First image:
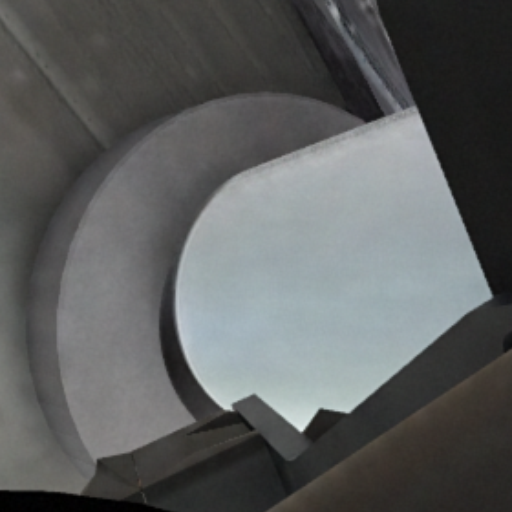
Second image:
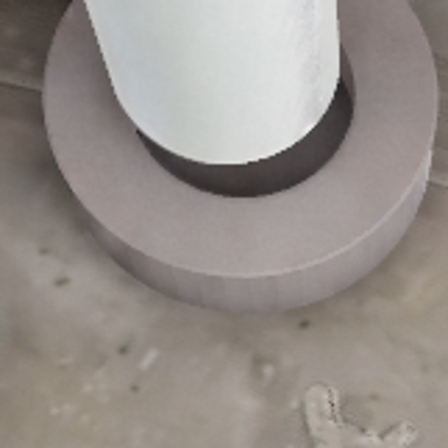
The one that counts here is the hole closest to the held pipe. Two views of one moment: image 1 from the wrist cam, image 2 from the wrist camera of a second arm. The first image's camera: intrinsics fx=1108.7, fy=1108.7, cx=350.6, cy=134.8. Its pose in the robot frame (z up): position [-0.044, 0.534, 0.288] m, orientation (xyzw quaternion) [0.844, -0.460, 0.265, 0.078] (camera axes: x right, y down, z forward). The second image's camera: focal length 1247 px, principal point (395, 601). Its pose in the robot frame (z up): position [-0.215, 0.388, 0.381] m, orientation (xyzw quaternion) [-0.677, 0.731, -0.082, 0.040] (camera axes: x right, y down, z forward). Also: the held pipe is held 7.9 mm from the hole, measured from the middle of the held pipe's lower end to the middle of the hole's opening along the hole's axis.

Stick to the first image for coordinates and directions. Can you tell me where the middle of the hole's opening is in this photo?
(282, 316)
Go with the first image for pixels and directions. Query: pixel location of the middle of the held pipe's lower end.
(292, 294)
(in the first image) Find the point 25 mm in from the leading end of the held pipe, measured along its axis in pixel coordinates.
(337, 286)
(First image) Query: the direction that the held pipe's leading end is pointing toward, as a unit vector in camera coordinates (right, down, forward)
[-0.52, 0.20, 0.83]
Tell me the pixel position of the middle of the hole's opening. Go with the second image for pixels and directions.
(242, 91)
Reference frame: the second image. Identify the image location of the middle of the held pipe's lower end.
(226, 63)
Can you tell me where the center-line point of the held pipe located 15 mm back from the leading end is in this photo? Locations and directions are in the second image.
(220, 32)
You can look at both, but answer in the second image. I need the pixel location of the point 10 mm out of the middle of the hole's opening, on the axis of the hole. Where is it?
(240, 73)
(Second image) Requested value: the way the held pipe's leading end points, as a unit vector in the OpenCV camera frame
[-0.01, 0.25, 0.97]
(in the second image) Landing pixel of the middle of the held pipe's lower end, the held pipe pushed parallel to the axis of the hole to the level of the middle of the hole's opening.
(228, 78)
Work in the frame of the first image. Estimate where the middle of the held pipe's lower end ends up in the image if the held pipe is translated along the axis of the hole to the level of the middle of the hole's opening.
(279, 293)
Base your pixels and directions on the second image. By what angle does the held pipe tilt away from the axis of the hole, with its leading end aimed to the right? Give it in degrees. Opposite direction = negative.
2
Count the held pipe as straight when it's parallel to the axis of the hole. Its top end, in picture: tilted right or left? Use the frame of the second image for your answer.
left
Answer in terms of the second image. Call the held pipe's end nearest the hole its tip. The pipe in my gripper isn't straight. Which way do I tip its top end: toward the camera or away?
Toward the camera.
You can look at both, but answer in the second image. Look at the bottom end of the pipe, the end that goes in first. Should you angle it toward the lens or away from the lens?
away
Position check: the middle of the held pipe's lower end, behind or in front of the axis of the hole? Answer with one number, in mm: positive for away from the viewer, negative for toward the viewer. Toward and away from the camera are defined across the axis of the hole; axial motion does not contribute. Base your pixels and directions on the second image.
5
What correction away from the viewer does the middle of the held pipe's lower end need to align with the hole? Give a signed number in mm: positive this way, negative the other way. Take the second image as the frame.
-5
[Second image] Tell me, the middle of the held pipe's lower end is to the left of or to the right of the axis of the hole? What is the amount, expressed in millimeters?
left, 4 mm
